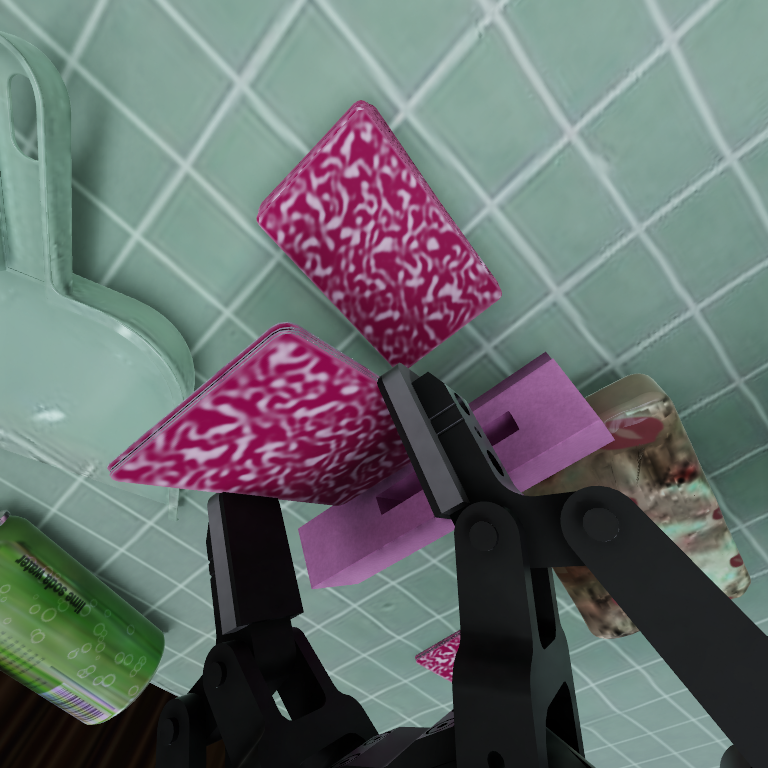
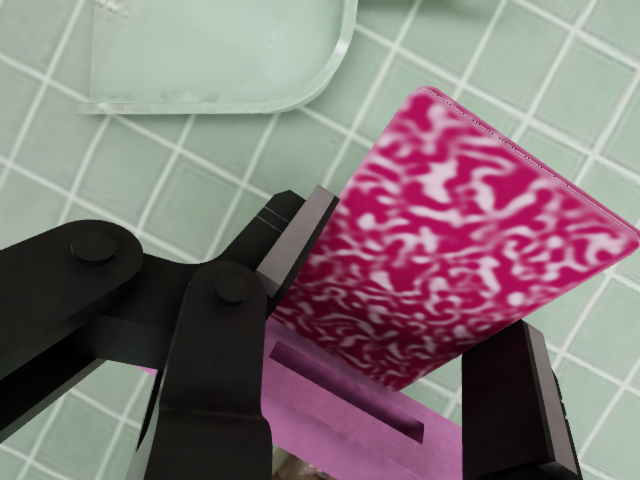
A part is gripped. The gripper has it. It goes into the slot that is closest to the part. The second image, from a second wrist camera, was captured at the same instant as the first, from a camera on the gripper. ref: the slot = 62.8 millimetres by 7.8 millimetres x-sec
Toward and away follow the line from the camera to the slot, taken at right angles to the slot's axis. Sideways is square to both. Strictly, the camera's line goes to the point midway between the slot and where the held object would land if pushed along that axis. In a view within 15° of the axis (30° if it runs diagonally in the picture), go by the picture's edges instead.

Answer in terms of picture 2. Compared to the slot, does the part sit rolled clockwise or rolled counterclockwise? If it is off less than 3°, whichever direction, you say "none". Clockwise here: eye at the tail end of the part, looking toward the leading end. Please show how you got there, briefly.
Across its leading end, its midline runs from [262, 309] to [392, 391]
Matched to the slot, that would run from [262, 309] to [392, 390]
So it's rolled about 0°
Answer: none
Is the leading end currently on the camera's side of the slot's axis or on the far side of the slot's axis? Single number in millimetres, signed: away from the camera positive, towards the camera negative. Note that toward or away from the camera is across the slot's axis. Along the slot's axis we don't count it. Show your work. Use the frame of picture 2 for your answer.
Picture 2: leading end at [328, 350], slot at [348, 391]
Picture 1: leading end at [397, 468], slot at [441, 465]
Let g be the gap along the axis, d the offset away from picture 2's camera, and s the offset downward in picture 2
s ≈ -14.8 mm
In picture 2 it looks 2.9 mm out along the axis: 0.6 g + 0.79 d + 0.07 s = 2.9
In picture 1 it looks 5.9 mm across the axis (down is positive): -0.93 d - 0.37 s = 5.9
Solving: g = 7.2 mm, d = -0.5 mm
Answer: -0.5
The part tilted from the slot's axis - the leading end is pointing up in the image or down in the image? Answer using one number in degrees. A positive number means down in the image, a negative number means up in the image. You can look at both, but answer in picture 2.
-4
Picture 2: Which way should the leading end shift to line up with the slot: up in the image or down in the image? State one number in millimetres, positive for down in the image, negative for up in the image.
14.8
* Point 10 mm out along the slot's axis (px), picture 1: [428, 461]
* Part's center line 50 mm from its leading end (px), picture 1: [309, 442]
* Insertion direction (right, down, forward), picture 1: [0.57, 0.30, 0.76]
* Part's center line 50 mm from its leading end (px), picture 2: [416, 271]
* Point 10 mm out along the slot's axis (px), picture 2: [362, 379]
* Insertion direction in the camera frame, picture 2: [-0.41, 0.67, 0.61]
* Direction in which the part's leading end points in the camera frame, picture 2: [-0.45, 0.62, 0.64]
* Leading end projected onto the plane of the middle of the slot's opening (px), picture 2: [320, 359]
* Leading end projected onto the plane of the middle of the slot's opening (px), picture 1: [407, 470]
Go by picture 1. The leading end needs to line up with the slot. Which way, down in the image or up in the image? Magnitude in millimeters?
Up, 5.4 mm
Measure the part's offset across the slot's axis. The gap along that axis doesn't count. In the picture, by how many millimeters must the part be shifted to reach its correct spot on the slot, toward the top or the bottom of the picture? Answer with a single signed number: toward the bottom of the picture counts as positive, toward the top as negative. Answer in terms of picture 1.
-5.4 mm
